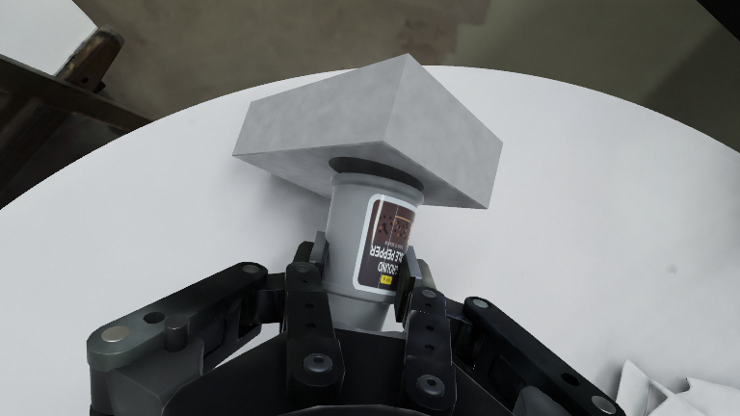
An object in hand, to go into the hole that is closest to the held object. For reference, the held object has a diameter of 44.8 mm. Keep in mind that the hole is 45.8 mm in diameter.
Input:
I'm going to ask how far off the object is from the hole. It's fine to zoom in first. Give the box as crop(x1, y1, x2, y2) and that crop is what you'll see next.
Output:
crop(240, 90, 500, 350)
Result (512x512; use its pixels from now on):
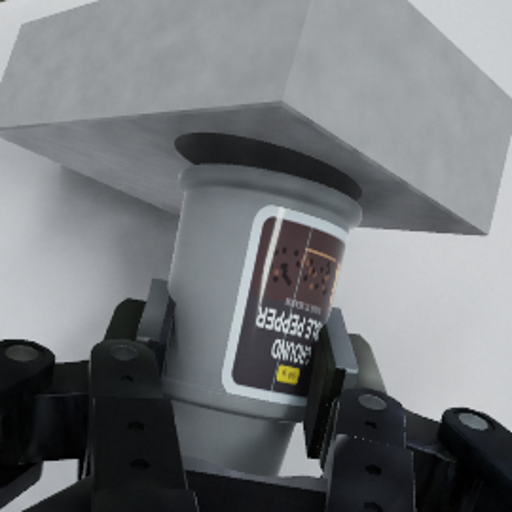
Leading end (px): [271, 191]
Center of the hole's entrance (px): [267, 171]
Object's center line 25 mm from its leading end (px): [248, 292]
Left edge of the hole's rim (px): [174, 144]
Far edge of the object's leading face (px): [266, 207]
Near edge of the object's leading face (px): [278, 170]
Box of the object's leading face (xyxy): [181, 161, 362, 216]
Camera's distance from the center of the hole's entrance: 18.0 cm
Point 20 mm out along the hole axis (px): [244, 251]
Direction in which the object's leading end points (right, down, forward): [0.22, -0.96, 0.15]
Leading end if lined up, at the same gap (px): [263, 184]
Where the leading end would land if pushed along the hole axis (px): [275, 178]

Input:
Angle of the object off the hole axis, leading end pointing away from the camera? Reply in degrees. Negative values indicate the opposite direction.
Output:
-1

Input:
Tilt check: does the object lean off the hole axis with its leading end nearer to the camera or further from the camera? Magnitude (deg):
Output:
Nearer, 1°

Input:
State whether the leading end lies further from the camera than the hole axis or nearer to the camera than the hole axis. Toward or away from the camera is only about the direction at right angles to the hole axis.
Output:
Further

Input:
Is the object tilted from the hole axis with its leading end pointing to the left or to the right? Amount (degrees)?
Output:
Left, 3°
